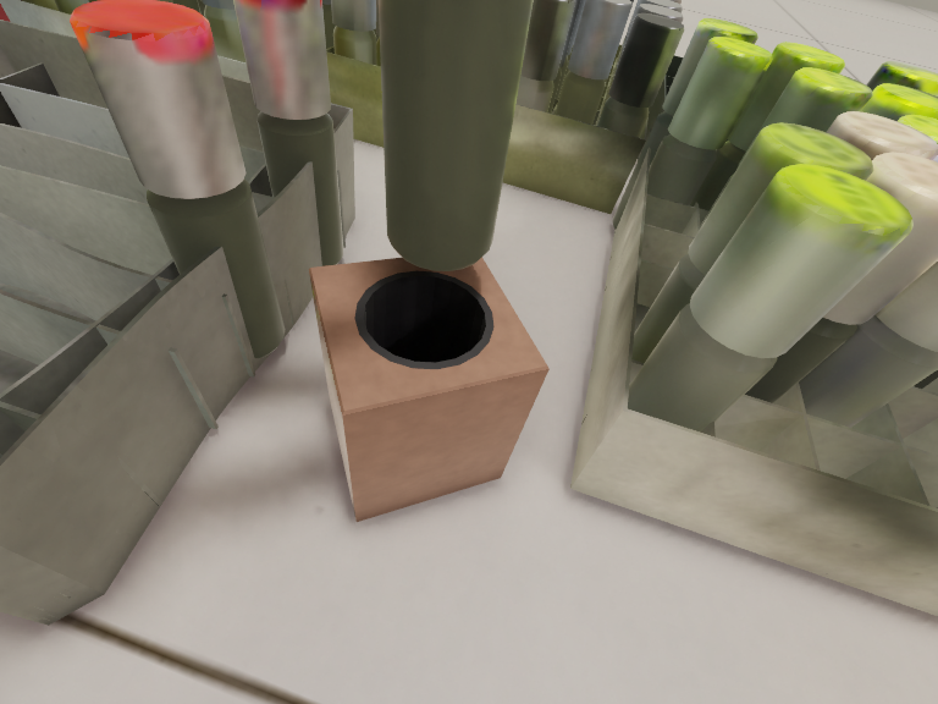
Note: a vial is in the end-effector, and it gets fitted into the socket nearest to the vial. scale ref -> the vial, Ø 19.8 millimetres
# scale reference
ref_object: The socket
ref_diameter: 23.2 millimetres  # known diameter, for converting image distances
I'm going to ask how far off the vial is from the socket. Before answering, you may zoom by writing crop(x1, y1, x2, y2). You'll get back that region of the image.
crop(210, 0, 740, 530)
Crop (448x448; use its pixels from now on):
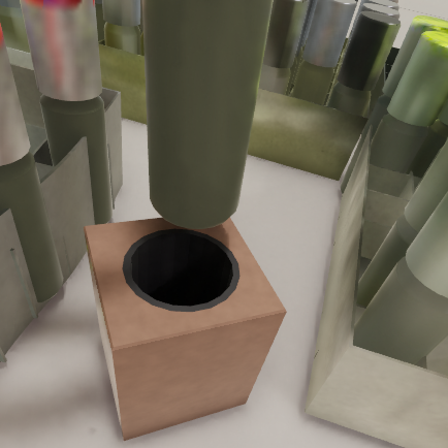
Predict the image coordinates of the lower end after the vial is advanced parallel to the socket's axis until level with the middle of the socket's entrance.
(190, 236)
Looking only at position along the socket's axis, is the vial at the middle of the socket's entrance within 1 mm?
No
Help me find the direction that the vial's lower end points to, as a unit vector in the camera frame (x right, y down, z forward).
[-0.10, 0.66, 0.74]
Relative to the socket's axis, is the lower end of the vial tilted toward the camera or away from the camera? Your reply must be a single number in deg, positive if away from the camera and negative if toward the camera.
-1
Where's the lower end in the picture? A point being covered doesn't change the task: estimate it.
(194, 205)
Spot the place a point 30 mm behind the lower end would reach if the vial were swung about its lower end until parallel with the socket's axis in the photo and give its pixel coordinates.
(210, 56)
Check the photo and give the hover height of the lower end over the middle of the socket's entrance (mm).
9.2 mm
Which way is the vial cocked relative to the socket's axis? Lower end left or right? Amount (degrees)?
Right, 2 degrees
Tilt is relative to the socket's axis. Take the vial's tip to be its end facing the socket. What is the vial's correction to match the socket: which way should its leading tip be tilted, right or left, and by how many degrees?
Left, 2 degrees
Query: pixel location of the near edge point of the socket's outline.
(178, 305)
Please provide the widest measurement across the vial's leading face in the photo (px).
85 px
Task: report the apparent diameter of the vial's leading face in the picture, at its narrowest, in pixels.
49 px
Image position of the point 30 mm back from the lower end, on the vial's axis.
(204, 55)
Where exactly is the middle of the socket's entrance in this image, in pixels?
(182, 266)
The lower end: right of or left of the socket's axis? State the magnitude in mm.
Right, 1.2 mm
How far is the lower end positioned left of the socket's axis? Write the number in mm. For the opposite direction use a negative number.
-1.2
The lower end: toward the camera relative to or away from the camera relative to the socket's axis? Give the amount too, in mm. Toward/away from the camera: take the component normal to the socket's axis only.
Away, 10.8 mm
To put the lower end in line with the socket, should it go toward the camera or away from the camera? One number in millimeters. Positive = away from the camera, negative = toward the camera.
-10.8
